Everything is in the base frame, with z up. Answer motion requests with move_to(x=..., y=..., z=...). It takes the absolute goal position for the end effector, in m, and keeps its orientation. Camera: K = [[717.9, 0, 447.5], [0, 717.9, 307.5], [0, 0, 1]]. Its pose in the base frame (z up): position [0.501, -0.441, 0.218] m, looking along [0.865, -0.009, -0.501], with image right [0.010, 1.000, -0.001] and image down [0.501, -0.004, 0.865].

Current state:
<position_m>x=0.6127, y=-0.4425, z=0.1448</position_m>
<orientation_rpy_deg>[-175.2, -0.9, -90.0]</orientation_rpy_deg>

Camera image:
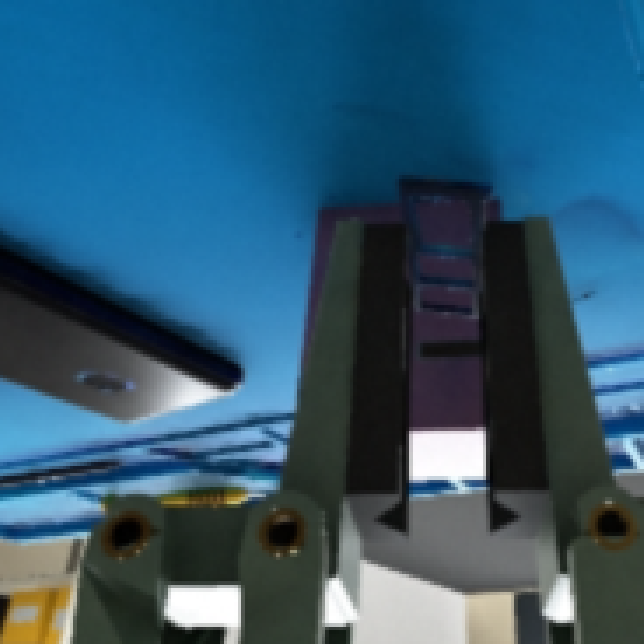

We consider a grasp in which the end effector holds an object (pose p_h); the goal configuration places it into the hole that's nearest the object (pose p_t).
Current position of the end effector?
x=0.6127, y=-0.4425, z=0.1448

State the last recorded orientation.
[-175.2, -0.9, -90.0]

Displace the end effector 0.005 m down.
move_to(x=0.6127, y=-0.4425, z=0.1398)

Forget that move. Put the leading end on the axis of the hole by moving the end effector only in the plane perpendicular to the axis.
move_to(x=0.6128, y=-0.4435, z=0.1379)
